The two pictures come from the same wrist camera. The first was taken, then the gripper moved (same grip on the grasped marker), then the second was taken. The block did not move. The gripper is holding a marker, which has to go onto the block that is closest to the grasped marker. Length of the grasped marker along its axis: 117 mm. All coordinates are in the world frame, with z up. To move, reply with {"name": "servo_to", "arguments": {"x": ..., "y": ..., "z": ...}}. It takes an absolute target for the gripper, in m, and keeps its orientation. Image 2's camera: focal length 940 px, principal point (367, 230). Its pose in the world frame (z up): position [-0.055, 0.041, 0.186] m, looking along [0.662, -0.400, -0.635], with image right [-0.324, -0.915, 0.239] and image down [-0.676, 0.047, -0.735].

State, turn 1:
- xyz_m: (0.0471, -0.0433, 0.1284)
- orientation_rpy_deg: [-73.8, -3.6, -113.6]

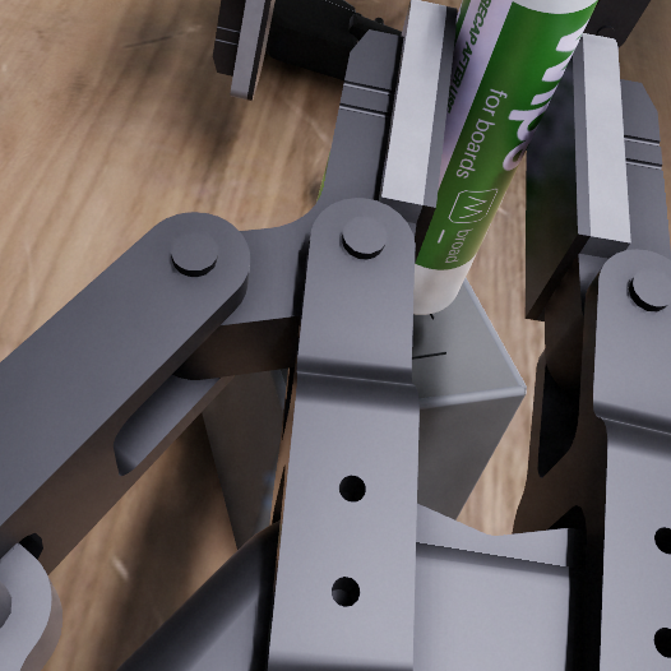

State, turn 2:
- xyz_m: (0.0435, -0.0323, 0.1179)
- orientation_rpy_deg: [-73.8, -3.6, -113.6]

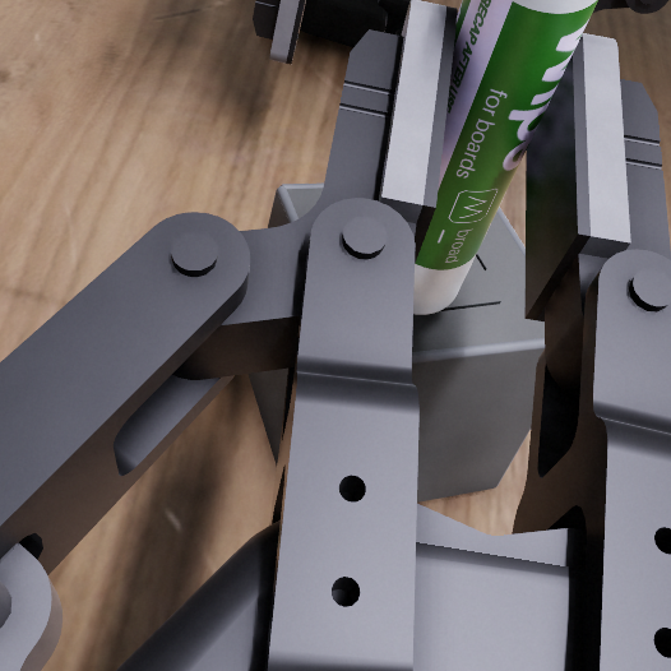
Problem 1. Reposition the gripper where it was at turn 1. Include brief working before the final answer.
Now at (0.0435, -0.0323, 0.1179)
Move by (0.0036, -0.0110, 0.0105)
x: 0.0435 + 0.0036 = 0.0471
y: -0.0323 - 0.0110 = -0.0433
z: 0.1179 + 0.0105 = 0.1284
So: {"name": "servo_to", "arguments": {"x": 0.0471, "y": -0.0433, "z": 0.1284}}
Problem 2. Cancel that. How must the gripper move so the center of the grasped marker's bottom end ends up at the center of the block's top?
{"name": "servo_to", "arguments": {"x": 0.0539, "y": -0.0407, "z": 0.1115}}
